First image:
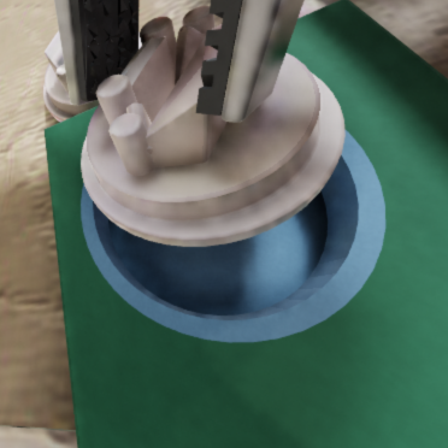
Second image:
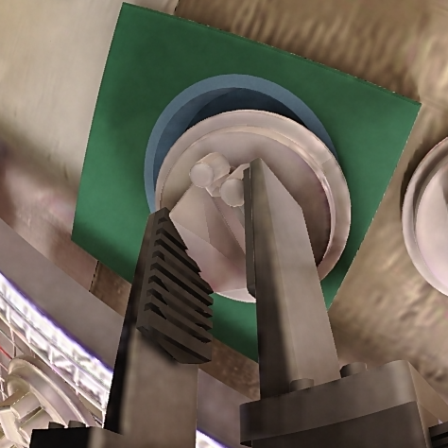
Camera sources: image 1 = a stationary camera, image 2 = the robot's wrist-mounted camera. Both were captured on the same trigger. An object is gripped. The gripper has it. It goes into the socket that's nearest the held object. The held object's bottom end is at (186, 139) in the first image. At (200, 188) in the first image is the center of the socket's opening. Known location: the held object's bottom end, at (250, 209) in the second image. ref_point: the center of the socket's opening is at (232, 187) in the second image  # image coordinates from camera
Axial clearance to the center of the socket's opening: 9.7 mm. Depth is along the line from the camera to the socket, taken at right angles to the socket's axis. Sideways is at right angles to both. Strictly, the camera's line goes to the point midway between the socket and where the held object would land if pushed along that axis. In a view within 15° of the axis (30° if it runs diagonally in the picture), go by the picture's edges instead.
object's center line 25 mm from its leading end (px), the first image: (172, 65)
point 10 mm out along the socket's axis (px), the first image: (200, 175)
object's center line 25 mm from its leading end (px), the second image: (228, 236)
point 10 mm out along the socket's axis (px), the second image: (219, 192)
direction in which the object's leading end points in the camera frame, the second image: [0.24, -0.20, 0.95]
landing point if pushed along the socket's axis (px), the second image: (261, 203)
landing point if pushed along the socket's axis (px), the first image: (188, 155)
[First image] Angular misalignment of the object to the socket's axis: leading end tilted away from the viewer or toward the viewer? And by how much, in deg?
toward, 10°
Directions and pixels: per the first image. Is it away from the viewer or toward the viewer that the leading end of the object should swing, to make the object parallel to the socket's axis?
away
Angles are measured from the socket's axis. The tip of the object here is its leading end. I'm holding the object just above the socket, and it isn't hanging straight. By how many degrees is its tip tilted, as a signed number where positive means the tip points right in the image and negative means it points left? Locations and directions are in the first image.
4°
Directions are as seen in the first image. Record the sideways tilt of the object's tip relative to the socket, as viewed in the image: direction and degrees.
Right, 4°
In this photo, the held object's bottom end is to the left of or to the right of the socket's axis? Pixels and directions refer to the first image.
left
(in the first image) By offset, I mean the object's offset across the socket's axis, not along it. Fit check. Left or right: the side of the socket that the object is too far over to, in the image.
Left
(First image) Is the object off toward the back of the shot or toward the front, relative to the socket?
Toward the back
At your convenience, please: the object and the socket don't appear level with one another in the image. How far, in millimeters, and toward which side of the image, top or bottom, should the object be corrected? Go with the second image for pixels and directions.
Toward the top, 10.0 mm
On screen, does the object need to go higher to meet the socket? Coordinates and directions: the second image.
Yes
